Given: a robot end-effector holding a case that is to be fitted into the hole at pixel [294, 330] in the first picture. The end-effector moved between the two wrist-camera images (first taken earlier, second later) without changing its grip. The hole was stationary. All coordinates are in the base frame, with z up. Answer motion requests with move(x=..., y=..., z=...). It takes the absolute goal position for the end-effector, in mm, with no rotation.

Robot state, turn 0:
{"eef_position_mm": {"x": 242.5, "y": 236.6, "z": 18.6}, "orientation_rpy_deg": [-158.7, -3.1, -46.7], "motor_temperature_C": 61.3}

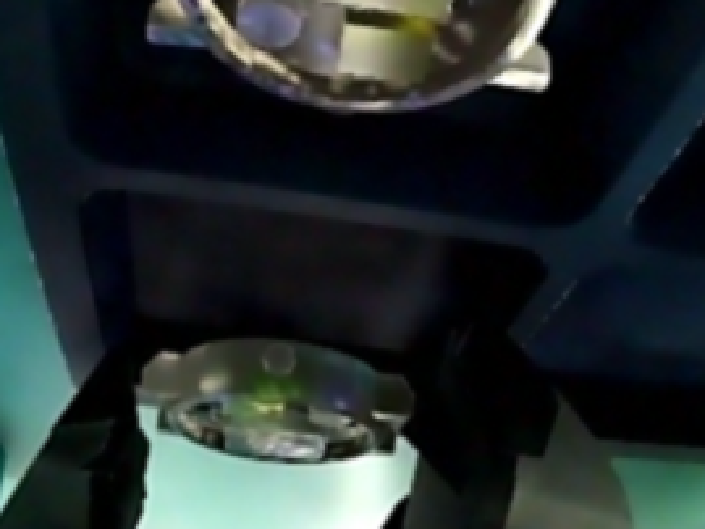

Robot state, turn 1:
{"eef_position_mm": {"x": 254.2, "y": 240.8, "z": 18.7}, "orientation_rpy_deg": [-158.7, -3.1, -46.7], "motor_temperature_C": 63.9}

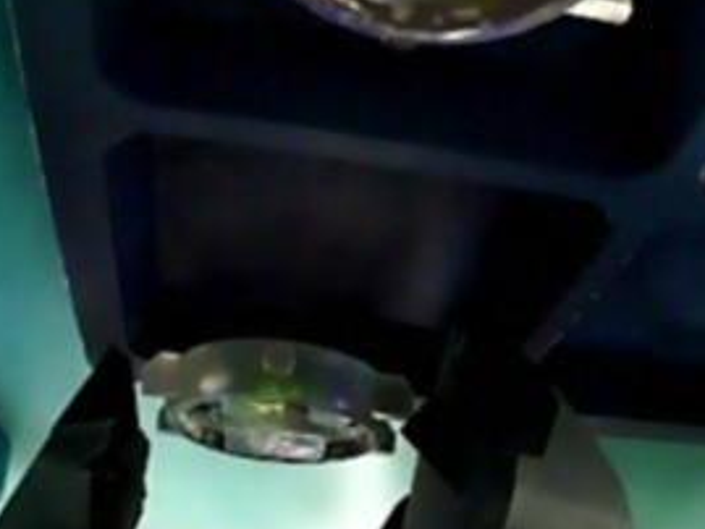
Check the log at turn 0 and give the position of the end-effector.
{"x": 242.5, "y": 236.6, "z": 18.6}
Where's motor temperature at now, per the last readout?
63.9 C
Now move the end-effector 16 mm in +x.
move(x=270.2, y=240.8, z=18.7)
